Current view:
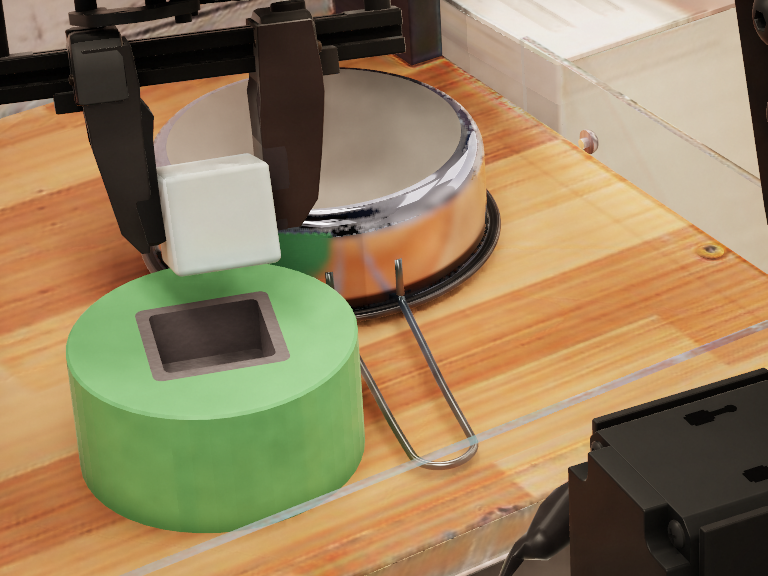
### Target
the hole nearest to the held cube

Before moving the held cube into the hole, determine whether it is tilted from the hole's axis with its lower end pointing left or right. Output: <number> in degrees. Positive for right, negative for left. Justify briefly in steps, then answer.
Lower end at [222, 263]
20 mm back along its center line: [210, 178]
If it were straight, that would be at [214, 188]
The difference has a component of 2.9 px left
At about 4.35 px/mm, that's 2.9 / 4.35 = 0.7 mm
Its upper end leans asin(0.7 / 20) = 2° that way, so its lower end points right
Answer: 2

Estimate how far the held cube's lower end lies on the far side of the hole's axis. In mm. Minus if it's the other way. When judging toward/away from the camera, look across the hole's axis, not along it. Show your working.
Lower end at [222, 263], hole at [211, 335]
Gap along the axis ≈ 16.9 mm
Pushed straight in, it lands at [227, 324]
Its miss has a component of 9.2 px away from the camera
Scale that way ≈ 2.25 px/mm
Offset = 9.2 / 2.25 = 4.1 mm
Answer: 4.1

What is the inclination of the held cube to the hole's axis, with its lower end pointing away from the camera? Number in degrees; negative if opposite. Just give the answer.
-22

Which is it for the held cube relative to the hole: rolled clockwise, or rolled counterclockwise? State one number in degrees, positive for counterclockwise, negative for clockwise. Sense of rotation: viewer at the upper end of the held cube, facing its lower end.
1

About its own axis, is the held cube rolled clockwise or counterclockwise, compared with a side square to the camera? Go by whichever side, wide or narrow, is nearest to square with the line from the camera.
counterclockwise
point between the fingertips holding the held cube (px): [215, 236]
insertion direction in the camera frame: [0.05, 0.85, 0.52]
